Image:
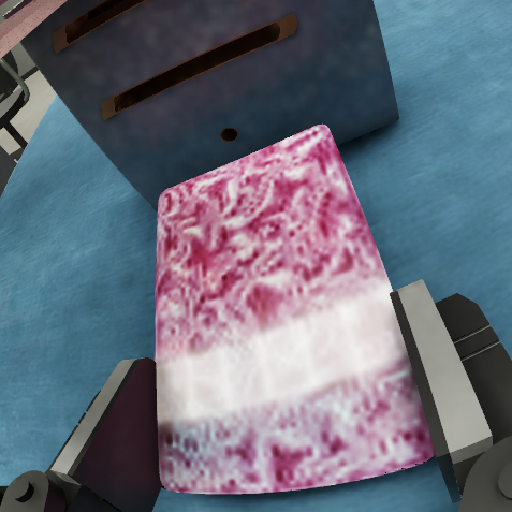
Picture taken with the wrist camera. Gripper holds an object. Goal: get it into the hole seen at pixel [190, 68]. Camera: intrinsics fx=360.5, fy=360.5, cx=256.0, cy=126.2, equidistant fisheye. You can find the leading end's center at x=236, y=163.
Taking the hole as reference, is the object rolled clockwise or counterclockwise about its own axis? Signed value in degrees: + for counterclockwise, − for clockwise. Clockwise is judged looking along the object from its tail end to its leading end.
3
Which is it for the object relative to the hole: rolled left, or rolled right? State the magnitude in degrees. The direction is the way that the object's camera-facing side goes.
3° left
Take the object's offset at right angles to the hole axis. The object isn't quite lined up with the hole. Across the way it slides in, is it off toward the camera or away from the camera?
away
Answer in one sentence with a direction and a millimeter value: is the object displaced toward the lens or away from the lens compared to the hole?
It is displaced 21.3 mm away from the lens.
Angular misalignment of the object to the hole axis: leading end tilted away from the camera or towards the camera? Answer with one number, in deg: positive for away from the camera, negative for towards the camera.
-5
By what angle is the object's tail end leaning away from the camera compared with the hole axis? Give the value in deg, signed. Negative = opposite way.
5
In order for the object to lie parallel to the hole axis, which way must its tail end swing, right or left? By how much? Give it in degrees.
1° left
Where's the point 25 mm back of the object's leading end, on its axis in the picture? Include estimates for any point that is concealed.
x=245, y=233
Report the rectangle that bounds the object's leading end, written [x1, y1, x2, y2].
[160, 121, 324, 198]
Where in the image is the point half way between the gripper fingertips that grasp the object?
x=272, y=371
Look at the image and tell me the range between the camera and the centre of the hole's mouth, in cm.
11.4 cm
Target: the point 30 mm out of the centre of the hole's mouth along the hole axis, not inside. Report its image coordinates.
x=185, y=122
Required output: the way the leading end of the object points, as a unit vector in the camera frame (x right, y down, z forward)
[-0.13, -0.65, 0.75]
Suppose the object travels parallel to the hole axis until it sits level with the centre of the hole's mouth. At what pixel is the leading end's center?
x=232, y=123
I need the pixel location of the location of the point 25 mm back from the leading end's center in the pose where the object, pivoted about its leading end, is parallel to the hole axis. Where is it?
x=243, y=228
